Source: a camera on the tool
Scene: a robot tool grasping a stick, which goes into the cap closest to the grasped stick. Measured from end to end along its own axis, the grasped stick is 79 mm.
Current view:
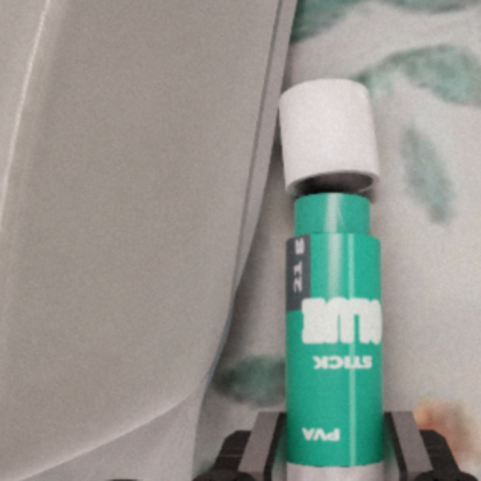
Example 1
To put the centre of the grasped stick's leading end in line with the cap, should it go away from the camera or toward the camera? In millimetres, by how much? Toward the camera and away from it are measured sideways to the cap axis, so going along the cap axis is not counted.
Toward, 2 mm
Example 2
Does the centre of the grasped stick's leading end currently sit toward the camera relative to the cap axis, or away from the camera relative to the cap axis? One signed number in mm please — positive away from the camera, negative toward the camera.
+2
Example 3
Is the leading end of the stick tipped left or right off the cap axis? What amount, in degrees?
Right, 5 degrees
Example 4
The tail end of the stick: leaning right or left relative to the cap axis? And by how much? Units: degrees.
Left, 5 degrees
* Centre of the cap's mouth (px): (333, 185)
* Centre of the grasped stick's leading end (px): (332, 202)
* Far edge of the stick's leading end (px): (333, 211)
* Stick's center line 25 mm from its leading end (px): (333, 300)
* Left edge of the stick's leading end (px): (294, 203)
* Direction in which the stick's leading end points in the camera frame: [-0.01, -0.99, 0.15]
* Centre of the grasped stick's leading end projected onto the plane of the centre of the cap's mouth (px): (330, 187)
